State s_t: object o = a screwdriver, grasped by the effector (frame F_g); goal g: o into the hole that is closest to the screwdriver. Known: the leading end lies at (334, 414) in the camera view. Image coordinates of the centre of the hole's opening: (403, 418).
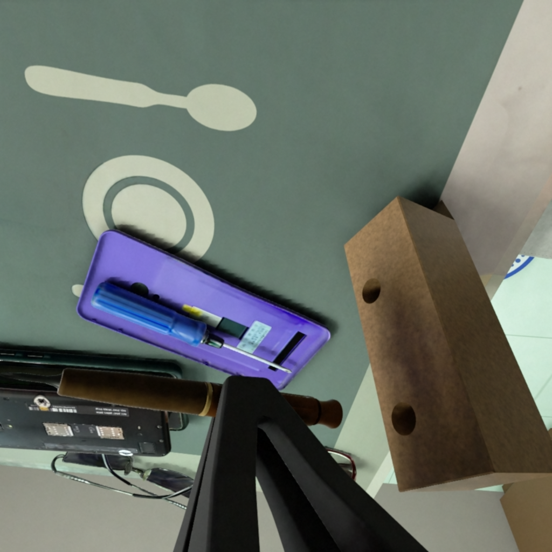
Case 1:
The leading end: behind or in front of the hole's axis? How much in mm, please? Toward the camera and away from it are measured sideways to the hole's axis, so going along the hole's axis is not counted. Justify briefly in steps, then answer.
Leading end at (334, 414), hole at (403, 418)
Gap along the axis ≈ 22.5 mm
Pushed straight in, it lands at (383, 418)
Its miss has a component of 19.7 px away from the viewer
Scale that way ≈ 2.1 px/mm
Offset = 19.7 / 2.1 = 9.4 mm
Answer: 9.4 mm behind
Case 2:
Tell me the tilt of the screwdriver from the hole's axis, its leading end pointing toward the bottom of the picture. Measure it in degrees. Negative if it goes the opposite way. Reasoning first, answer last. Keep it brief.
Leading end at (334, 414)
50 mm back along its center line: (196, 397)
If it were straight, that would be at (195, 402)
The difference has a component of 4.6 px toward the top of the picture
At about 3.7 px/mm, that's 4.6 / 3.7 = 1.2 mm
Its tail end leans asin(1.2 / 50) = 1° that way, so its leading end points toward the bottom of the picture
Answer: 1
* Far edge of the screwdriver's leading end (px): (326, 413)
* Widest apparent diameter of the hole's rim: 34 px
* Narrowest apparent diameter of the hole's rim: 24 px
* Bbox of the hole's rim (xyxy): [391, 402, 415, 435]
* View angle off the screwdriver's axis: 51°
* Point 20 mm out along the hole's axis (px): (359, 414)
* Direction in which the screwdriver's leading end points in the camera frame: [0.86, 0.25, 0.45]
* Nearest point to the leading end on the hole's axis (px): (353, 414)
